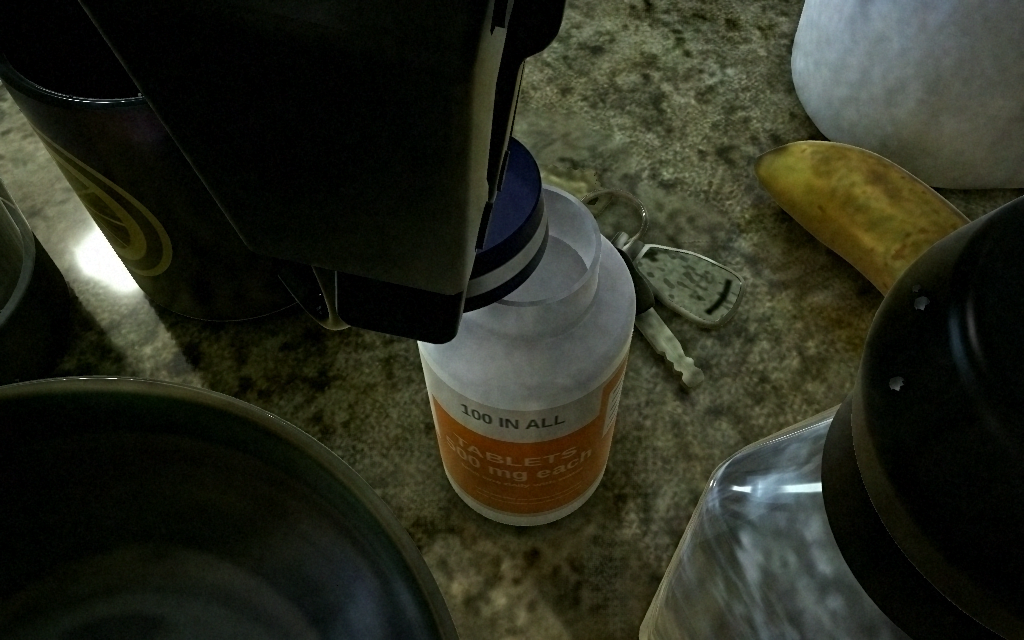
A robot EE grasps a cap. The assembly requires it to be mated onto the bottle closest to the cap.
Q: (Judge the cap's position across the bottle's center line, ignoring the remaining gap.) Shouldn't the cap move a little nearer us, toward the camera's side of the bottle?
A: No
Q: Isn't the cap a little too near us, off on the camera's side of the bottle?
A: Yes
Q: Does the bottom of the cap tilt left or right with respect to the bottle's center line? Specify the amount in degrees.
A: 4° right
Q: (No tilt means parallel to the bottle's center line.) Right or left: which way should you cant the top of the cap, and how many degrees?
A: Right, 4 degrees
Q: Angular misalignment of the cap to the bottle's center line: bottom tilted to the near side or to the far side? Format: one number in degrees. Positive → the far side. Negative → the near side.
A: -7
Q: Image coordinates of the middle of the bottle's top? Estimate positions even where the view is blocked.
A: [523, 241]
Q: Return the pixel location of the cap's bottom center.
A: [446, 237]
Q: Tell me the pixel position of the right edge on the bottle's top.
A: [602, 236]
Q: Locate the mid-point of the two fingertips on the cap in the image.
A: [428, 237]
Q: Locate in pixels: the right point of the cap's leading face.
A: [548, 226]
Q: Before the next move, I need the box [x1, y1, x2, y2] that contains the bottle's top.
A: [445, 181, 602, 307]
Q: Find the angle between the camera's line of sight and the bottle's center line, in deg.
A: 37
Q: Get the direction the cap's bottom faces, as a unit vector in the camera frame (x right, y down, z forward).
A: [0.08, 0.62, 0.78]
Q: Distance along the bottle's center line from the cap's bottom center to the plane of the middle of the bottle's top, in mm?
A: 4.9 mm
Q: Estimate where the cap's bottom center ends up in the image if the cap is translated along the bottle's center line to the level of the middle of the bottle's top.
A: [448, 252]
